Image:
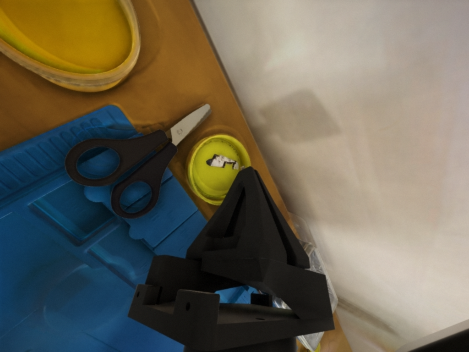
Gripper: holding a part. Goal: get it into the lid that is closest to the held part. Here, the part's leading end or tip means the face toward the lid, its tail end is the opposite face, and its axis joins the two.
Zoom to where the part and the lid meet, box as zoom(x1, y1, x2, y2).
zoom(160, 120, 280, 240)
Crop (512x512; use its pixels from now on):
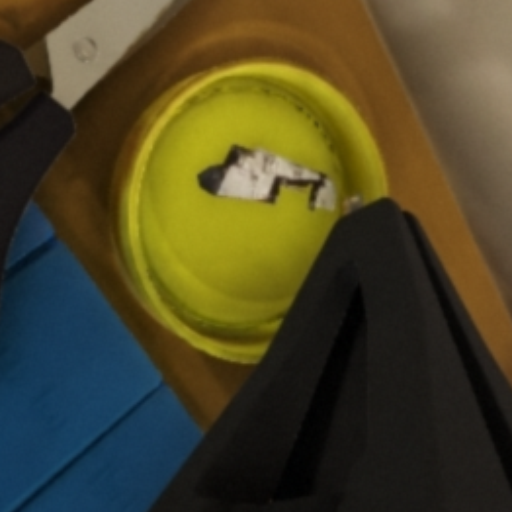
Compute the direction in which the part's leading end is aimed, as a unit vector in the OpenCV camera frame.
[-0.58, -0.10, 0.81]
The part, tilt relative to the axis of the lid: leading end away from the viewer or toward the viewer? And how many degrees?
Can't tell exactly from this view: probably between 6° toward and 23° away. A closer look or another angle would help.
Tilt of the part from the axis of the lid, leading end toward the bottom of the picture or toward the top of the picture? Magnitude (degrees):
Can't tell exactly from this view: somewhere between 26° up and 3° down. I'd look again from closer, or from another side.
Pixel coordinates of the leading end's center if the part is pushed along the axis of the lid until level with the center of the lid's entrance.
(274, 207)
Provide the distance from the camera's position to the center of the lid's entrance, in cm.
17.9 cm
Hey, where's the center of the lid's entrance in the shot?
(275, 212)
